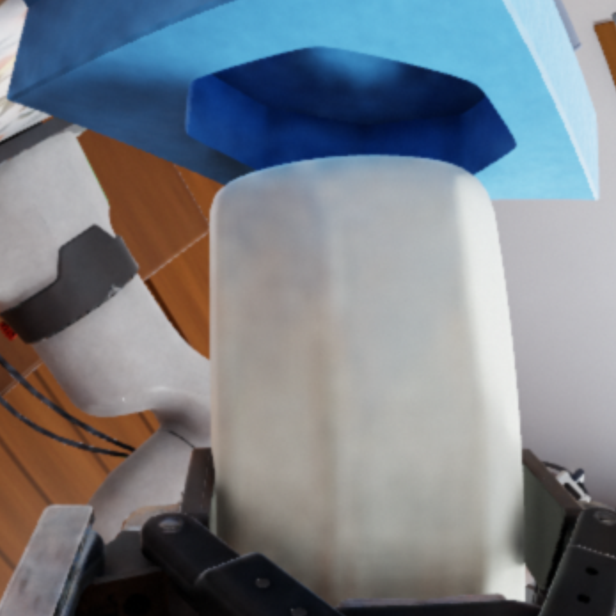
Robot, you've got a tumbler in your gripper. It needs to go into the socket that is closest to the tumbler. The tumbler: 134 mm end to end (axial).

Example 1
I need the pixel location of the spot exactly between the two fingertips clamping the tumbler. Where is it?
(359, 463)
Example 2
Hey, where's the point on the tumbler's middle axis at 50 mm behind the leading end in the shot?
(360, 389)
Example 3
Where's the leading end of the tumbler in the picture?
(346, 186)
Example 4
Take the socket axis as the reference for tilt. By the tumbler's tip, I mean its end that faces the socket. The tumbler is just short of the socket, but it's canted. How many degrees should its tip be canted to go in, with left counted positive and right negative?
-9°
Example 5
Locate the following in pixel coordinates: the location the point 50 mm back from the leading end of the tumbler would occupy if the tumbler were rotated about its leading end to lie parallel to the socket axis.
(327, 389)
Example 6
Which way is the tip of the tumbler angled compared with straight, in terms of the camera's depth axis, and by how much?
Toward the camera, 7°
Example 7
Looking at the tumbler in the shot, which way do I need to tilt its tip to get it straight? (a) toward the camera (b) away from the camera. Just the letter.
b
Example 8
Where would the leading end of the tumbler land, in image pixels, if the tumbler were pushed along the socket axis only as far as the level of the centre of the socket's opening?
(347, 163)
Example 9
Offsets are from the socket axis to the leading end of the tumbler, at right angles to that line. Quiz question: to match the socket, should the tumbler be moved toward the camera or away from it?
Toward it
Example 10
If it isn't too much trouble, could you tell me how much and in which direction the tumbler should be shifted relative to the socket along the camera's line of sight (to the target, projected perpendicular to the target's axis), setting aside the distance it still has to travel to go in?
19.1 mm toward the camera
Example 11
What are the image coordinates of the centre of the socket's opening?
(346, 133)
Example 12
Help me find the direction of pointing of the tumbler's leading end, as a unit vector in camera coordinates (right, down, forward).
[-0.08, -0.98, -0.20]
